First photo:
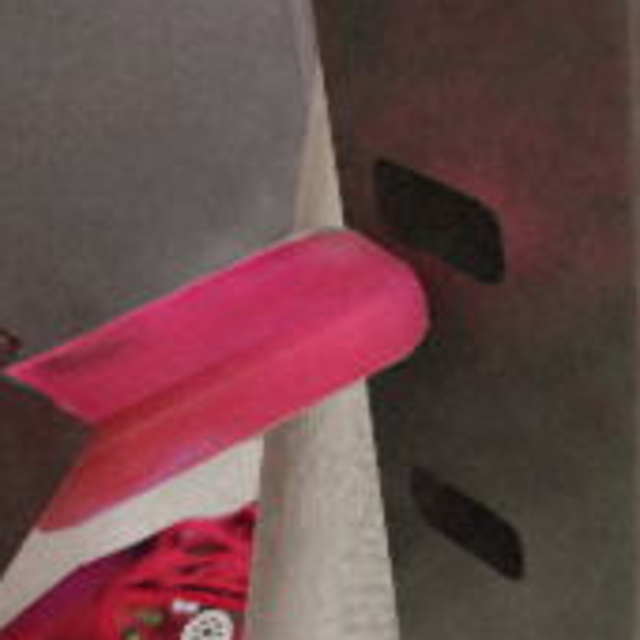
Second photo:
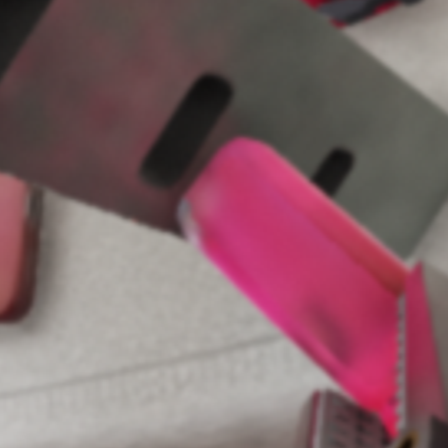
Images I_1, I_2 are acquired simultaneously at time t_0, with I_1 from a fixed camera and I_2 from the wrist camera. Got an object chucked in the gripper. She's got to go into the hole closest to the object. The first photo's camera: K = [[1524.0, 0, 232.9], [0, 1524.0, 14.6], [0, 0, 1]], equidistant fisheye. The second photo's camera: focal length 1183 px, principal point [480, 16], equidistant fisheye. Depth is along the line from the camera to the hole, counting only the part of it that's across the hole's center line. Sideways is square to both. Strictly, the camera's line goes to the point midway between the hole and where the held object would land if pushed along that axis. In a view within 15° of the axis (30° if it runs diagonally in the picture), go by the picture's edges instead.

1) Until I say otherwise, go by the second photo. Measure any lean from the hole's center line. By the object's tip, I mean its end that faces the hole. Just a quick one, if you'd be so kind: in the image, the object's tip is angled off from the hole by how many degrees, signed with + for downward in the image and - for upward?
-5.0°

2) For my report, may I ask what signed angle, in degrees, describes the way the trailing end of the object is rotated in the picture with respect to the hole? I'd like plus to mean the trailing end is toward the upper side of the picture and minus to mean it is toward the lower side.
-5.0°

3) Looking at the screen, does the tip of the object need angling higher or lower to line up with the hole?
Lower

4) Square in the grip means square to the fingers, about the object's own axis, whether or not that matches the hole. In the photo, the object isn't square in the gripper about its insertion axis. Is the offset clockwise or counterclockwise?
Clockwise

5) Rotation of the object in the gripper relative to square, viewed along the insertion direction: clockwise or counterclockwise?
Clockwise

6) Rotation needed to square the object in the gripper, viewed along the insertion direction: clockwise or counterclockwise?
Counterclockwise

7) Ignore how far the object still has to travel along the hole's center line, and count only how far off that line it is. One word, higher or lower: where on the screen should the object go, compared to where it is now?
higher

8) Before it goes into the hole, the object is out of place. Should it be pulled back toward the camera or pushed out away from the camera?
Pulled back

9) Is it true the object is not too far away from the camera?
No

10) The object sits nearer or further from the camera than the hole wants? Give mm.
Further, 9.0 mm.
